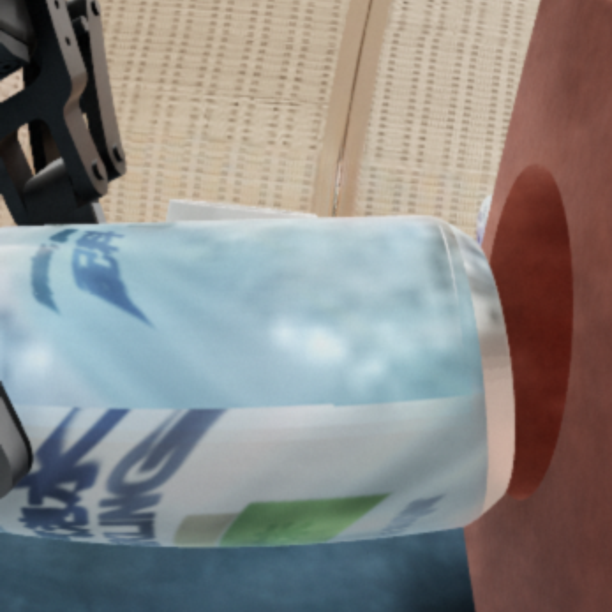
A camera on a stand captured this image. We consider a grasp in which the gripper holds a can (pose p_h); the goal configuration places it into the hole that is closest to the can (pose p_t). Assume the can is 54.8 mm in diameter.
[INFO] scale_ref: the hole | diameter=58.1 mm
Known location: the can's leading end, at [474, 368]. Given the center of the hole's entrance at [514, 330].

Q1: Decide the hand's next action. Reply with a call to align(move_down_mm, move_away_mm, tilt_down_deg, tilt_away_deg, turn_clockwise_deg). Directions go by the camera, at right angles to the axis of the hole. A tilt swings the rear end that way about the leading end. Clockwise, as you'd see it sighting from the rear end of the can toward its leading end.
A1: align(-7.1, -5.1, -8, 3, 0)
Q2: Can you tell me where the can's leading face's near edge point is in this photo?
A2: [515, 375]
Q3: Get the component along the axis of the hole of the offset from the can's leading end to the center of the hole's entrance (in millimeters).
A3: 5.7 mm
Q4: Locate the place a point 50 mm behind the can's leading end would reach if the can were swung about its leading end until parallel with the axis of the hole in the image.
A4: [198, 342]
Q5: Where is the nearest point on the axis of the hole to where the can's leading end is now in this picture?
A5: [482, 328]
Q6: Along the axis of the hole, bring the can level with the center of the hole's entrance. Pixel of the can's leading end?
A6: [505, 369]
